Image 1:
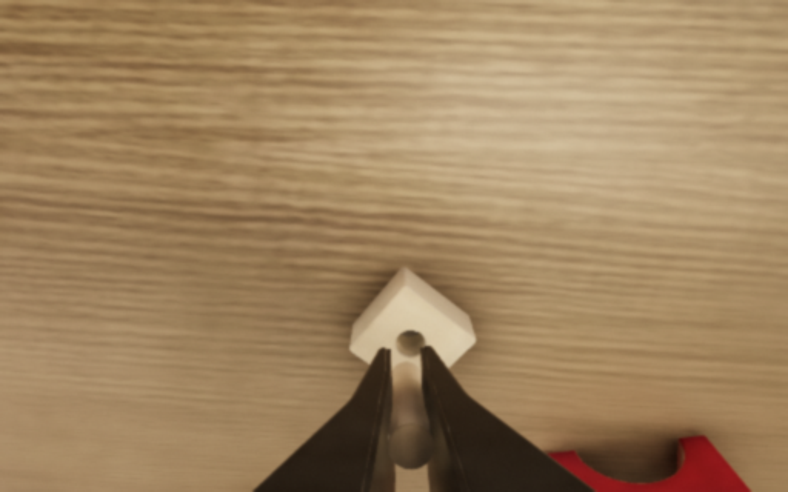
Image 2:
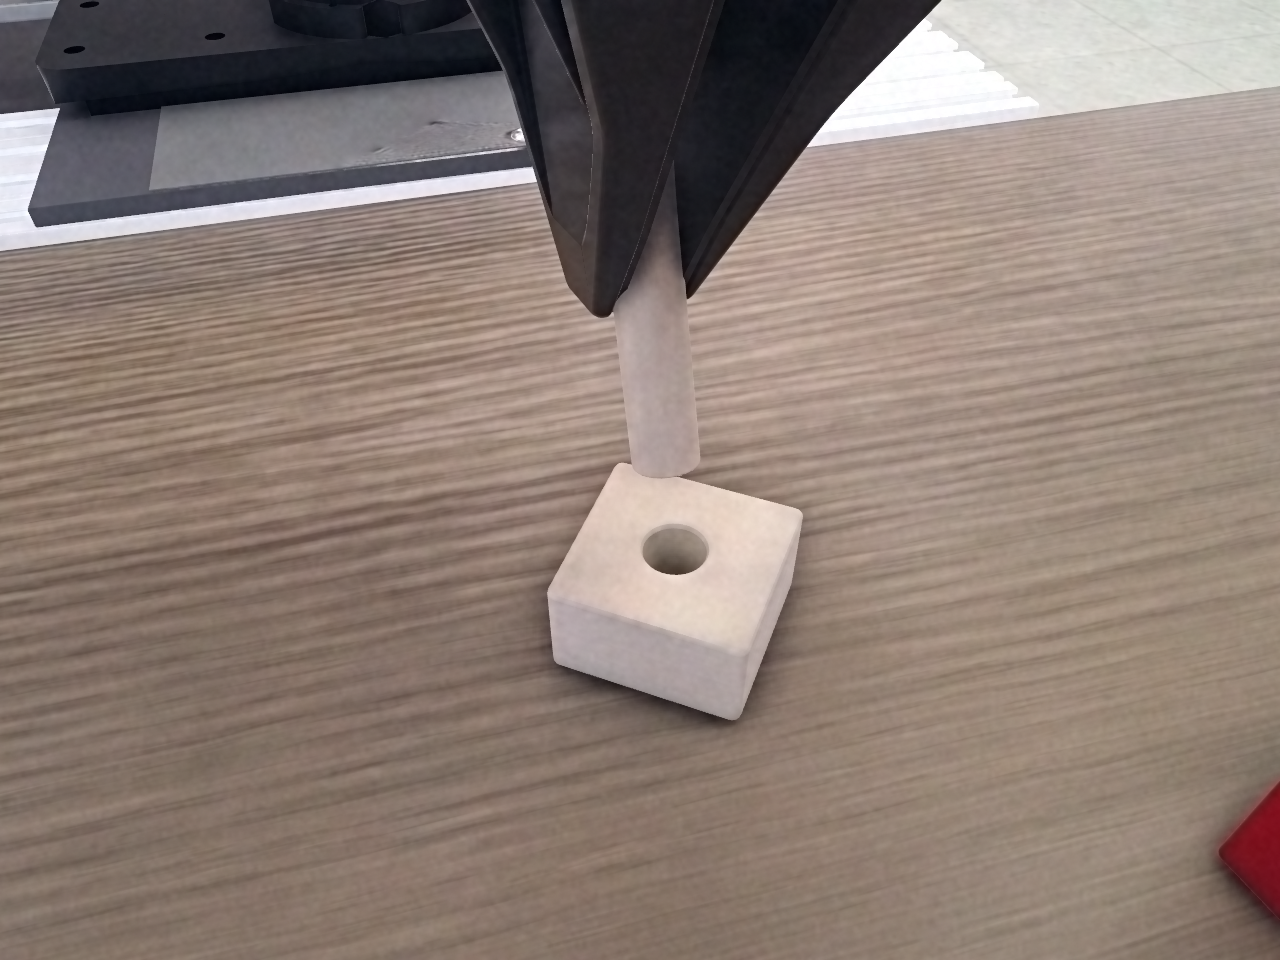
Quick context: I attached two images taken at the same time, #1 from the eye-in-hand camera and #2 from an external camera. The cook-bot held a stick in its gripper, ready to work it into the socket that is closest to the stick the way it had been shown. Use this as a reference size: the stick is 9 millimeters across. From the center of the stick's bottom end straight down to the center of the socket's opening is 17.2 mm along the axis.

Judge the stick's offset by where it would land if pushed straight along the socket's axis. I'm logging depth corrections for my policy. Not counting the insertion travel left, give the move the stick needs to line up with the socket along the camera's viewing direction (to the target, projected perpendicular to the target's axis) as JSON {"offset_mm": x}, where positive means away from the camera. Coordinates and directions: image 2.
{"offset_mm": 1.0}
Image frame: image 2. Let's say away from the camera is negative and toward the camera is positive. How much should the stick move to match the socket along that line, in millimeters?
-1.0 mm
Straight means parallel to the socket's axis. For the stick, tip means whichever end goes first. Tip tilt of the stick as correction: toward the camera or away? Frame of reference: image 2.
As correction, the tip should be tilted 17° away from the camera.
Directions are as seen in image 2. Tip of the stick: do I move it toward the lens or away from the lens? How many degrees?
Away from the lens, 17°
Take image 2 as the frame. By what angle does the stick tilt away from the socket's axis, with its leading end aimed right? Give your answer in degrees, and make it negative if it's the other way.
7
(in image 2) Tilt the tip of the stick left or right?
Left
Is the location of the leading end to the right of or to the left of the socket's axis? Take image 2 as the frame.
left
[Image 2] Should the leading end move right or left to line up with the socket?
right
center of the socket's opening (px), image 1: (410, 344)
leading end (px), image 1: (406, 376)
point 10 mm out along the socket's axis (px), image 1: (411, 362)
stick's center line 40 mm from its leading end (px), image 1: (409, 429)
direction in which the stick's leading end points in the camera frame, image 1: [0.01, -0.02, 1.00]
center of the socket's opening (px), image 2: (674, 547)
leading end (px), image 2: (666, 464)
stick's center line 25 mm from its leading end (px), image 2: (647, 277)
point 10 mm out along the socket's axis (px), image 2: (676, 498)
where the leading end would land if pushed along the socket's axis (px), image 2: (663, 551)
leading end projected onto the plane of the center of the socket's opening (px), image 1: (404, 345)
